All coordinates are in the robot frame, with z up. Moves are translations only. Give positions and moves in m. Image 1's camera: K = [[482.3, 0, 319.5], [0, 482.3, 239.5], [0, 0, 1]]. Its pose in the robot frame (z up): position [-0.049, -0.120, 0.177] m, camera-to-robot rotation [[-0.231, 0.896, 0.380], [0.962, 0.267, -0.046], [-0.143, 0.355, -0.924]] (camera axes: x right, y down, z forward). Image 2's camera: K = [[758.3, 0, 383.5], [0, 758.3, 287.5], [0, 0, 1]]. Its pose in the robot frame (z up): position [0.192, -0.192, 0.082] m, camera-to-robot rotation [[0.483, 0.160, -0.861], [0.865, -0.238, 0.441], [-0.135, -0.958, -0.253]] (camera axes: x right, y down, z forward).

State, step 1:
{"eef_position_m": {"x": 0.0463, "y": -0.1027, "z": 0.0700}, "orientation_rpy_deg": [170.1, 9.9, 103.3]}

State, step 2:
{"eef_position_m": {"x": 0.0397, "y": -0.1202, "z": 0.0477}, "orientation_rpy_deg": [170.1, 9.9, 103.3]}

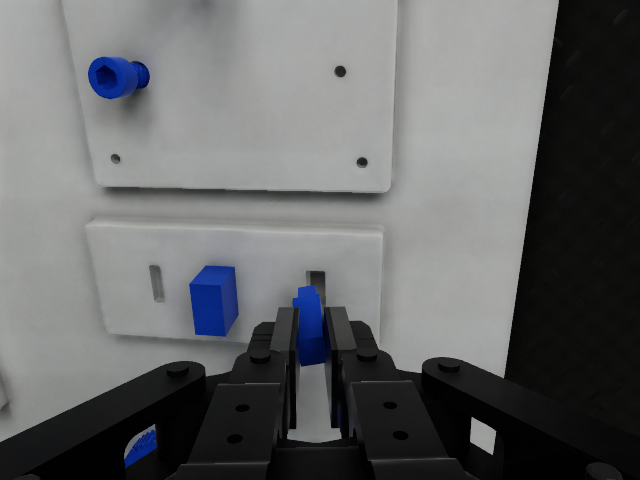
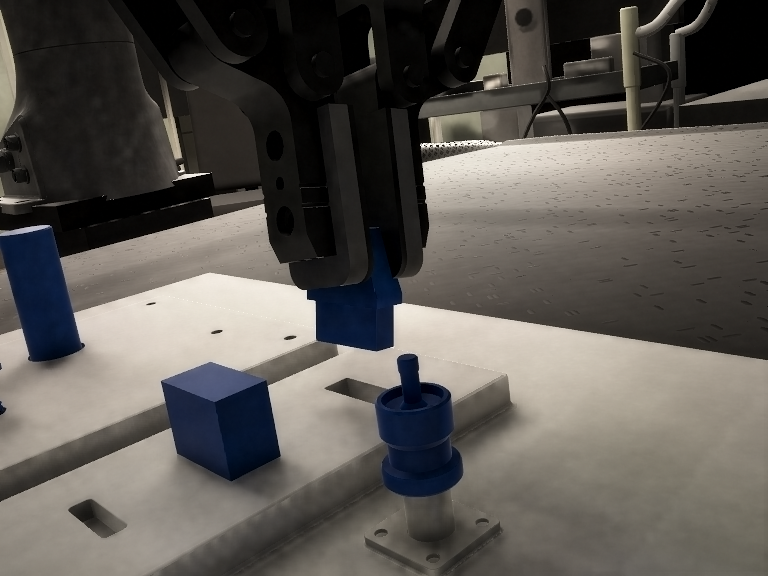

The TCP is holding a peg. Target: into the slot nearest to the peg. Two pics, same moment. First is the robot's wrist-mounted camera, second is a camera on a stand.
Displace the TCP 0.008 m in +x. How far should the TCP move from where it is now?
{"x": 0.0080, "y": 0.0000, "z": 0.0000}
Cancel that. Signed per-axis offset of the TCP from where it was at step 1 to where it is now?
{"x": -0.0066, "y": -0.0175, "z": -0.0223}
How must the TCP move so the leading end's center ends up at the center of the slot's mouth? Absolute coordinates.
{"x": 0.0399, "y": -0.1202, "z": 0.0361}
